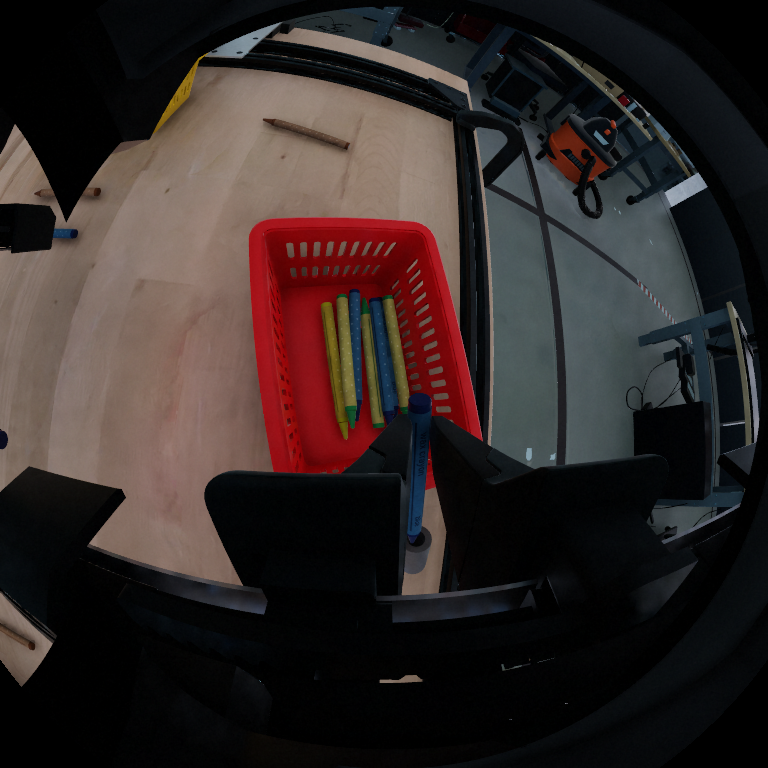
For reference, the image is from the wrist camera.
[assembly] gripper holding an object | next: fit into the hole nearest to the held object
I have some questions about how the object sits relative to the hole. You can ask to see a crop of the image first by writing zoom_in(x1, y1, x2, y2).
zoom_in(360, 490, 460, 590)
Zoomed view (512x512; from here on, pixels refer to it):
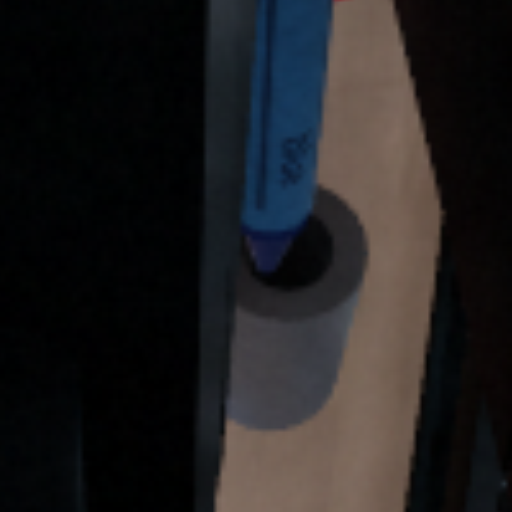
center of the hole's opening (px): (287, 248)
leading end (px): (266, 265)
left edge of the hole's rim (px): (241, 243)
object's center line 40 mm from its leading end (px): (282, 37)
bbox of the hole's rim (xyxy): [241, 208, 334, 290]
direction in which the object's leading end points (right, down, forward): [0.03, 0.83, 0.55]
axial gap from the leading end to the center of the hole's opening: 0.2 cm
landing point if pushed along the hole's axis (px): (265, 272)
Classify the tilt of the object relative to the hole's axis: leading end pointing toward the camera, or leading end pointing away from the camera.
toward
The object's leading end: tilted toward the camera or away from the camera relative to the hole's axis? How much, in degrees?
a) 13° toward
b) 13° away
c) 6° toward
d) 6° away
c
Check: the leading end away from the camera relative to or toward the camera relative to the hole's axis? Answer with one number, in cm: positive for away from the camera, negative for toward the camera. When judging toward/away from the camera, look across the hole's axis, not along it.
-0.3
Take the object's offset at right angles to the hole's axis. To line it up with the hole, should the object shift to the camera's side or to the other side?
the other side
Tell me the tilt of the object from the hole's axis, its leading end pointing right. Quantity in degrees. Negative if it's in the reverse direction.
+1
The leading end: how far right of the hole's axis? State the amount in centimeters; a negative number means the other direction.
-0.2
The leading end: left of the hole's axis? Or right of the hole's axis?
left
